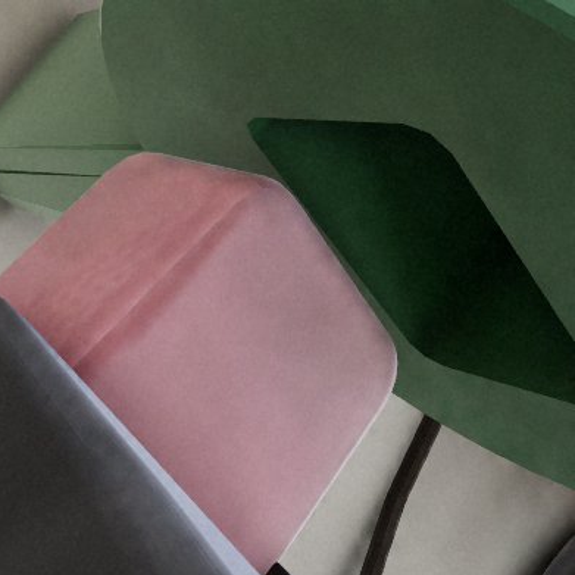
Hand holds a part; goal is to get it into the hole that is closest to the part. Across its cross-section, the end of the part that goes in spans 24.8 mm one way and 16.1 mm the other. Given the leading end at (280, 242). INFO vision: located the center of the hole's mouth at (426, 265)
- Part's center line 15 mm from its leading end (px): (150, 402)
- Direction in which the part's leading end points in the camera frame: [0.63, -0.76, 0.16]
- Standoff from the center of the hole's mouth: 3.7 mm
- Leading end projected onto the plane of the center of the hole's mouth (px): (310, 205)
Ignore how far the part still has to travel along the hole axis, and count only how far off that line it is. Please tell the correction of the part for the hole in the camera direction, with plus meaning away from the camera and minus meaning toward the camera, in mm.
-3.8 mm
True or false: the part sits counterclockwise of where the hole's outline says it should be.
False.
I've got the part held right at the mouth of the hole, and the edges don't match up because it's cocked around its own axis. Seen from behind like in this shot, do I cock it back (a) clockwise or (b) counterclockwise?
b
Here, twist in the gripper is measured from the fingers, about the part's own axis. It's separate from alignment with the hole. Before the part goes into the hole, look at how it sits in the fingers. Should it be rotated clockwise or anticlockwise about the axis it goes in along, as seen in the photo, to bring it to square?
It should be rotated anticlockwise.
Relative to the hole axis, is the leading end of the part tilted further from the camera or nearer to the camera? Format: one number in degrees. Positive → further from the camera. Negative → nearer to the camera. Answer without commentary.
-1
